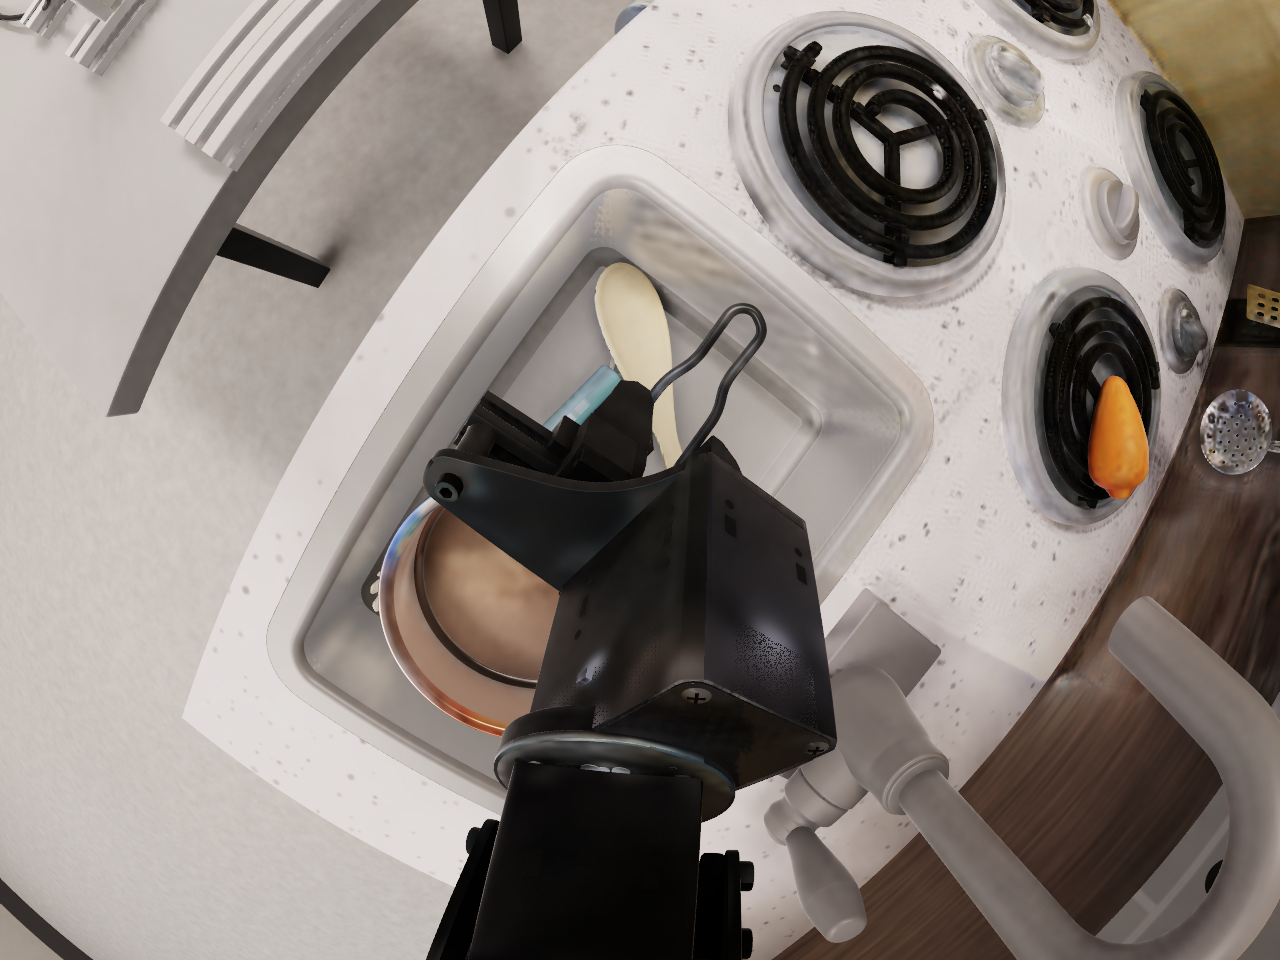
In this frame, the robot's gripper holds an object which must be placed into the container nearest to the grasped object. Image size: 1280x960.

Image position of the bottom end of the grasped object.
x=536, y=582

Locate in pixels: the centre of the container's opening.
x=594, y=552

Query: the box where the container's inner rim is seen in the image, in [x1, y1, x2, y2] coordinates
[283, 160, 924, 836]

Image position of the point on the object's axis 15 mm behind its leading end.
x=533, y=601

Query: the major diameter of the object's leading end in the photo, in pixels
241 px

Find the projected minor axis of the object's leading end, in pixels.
217 px

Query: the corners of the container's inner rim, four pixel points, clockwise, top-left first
x=614, y=160, x=924, y=420, x=589, y=836, x=283, y=662

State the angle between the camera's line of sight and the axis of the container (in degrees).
17°

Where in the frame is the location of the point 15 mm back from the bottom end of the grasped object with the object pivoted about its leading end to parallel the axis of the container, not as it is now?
x=534, y=598

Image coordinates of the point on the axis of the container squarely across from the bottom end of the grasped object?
x=596, y=562

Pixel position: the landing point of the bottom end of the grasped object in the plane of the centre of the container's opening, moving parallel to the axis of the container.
x=538, y=570

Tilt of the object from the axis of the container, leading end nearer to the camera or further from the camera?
nearer

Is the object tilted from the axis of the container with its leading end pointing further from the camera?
no

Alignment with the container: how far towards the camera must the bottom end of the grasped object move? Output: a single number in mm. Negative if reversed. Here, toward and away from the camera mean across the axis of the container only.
7.8

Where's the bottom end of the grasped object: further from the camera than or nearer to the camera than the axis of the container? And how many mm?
further, 7.8 mm

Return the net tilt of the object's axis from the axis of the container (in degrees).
5°
